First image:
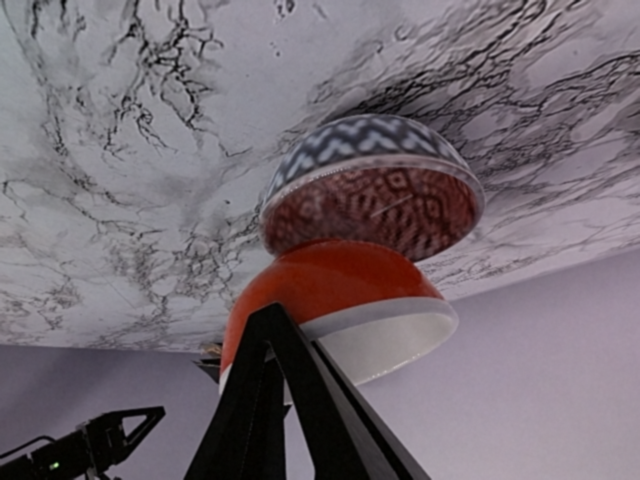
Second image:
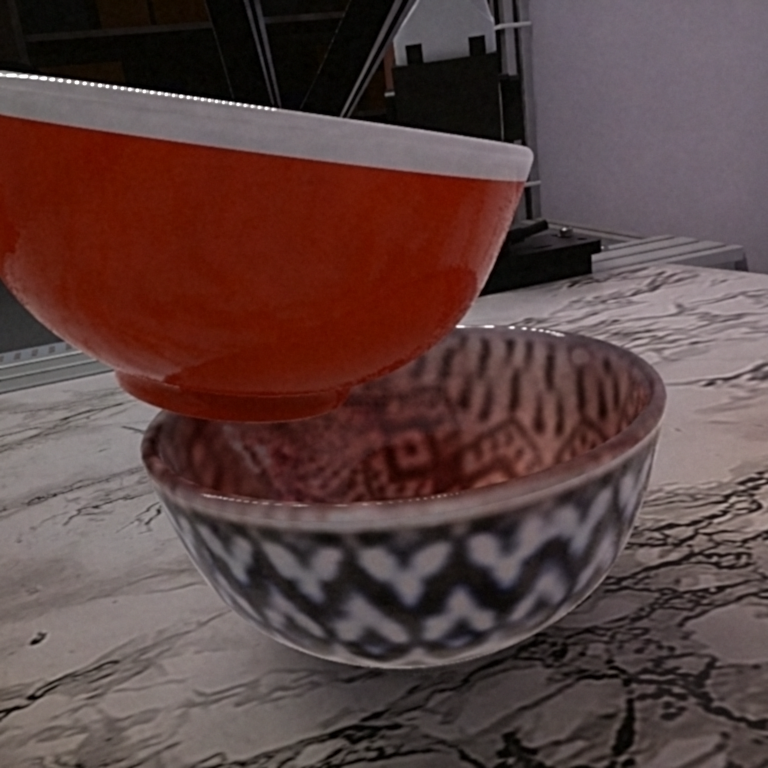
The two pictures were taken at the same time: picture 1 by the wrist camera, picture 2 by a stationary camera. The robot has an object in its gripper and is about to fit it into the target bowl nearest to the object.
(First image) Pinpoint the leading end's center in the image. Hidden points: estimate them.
(312, 265)
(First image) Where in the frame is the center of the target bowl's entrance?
(368, 235)
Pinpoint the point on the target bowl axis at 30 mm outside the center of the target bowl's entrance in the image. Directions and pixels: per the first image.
(376, 287)
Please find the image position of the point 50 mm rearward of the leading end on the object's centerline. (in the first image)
(338, 346)
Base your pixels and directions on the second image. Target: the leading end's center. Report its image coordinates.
(235, 382)
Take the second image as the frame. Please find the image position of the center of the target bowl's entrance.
(398, 390)
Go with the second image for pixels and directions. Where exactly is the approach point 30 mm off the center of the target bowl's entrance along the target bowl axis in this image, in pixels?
(383, 265)
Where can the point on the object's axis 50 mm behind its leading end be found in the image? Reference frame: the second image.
(253, 162)
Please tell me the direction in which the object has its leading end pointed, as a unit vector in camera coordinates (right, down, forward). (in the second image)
[-0.13, 0.95, 0.29]
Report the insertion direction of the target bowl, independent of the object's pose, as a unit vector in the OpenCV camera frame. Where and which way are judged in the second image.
[0.12, 0.94, 0.31]
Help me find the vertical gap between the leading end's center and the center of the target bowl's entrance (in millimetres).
7.2 mm
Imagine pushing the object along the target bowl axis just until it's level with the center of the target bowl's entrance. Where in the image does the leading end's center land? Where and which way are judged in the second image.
(240, 410)
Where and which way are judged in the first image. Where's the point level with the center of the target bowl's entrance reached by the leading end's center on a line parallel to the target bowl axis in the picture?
(311, 254)
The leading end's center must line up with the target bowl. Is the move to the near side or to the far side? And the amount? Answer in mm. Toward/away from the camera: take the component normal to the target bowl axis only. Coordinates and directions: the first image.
Near side, 16.9 mm
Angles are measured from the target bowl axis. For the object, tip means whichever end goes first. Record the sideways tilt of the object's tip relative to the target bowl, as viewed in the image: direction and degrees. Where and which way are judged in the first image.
Left, 13°
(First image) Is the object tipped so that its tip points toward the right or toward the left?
Its tip points toward the left.
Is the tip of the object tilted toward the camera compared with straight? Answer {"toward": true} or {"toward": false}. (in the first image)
{"toward": false}
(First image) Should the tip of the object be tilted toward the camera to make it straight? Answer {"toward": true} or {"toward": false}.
{"toward": true}
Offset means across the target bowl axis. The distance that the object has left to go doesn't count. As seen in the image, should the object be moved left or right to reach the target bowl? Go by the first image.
Right
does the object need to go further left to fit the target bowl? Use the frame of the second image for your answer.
no
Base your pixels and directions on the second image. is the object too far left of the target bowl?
yes
